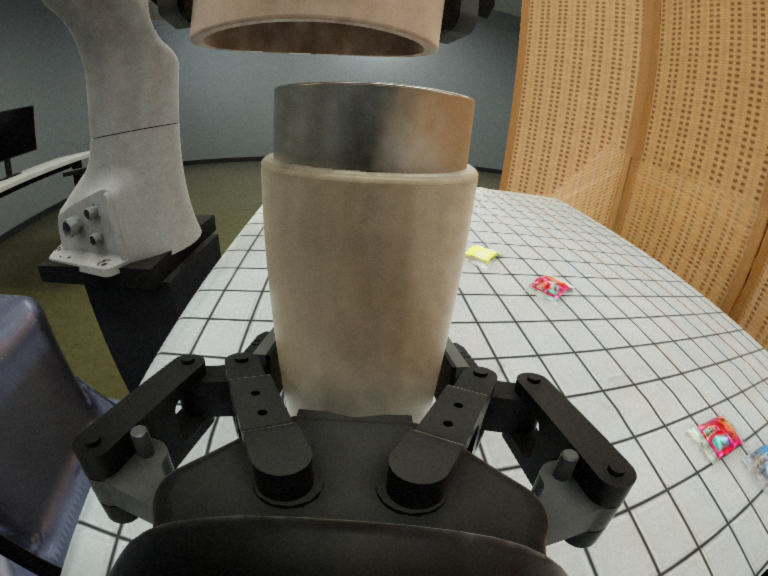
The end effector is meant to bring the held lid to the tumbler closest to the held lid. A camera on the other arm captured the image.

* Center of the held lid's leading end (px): (313, 42)
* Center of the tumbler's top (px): (375, 89)
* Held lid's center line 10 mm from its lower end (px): (317, 7)
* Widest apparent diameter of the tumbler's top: 202 px
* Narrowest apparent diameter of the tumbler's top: 14 px
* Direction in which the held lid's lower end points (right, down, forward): [-0.11, 0.84, 0.52]
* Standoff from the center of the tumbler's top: 12.3 mm
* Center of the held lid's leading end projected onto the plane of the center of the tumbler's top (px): (311, 86)
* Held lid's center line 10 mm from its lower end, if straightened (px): (316, 8)
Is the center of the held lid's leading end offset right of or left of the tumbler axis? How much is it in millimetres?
Left, 17.5 mm
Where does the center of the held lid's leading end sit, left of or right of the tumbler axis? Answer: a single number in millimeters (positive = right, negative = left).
-17.5
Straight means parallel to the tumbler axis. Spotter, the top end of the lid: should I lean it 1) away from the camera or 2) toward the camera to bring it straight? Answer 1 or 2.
1
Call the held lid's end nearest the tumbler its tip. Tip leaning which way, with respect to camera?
Away from the camera.
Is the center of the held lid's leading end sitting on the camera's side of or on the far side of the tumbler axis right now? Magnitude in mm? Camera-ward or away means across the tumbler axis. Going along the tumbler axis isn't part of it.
Can't tell exactly from this view: somewhere between 15.0 mm to the camera's side and 3.0 mm to the camera's side. I'd look again from closer, or from another side.
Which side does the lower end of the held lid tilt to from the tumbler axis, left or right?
Left
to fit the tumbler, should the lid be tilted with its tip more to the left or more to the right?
right
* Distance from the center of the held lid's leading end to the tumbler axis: 18.9 mm
